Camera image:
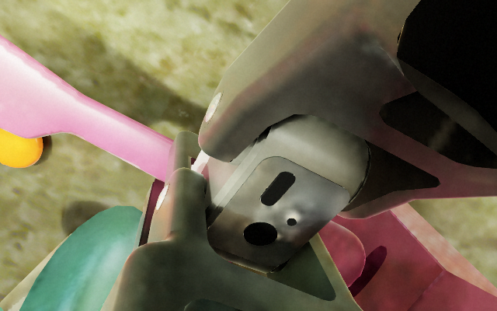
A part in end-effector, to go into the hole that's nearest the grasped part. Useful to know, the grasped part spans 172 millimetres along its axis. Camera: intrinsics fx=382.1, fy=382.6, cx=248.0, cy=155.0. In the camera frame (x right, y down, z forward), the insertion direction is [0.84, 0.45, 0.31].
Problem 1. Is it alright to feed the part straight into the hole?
Not yet. Tilt the part's back end 4° toward the bottom of the picture and 7° toward the viewer, pivoting on its leading end. Shift the part 2.2 mm toward the top of the picture and 8.5 mm away from the viewer. Then guide it straight in.
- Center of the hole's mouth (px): [364, 272]
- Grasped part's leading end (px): [357, 277]
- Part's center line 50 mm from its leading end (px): [220, 198]
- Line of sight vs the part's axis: 57°
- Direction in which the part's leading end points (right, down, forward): [0.84, 0.51, 0.18]

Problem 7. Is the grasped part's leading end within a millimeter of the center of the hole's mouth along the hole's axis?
No
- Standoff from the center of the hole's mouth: 8.8 mm
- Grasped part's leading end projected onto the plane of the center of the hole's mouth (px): [378, 287]
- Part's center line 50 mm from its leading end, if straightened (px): [219, 212]
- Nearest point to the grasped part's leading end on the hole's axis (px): [344, 263]
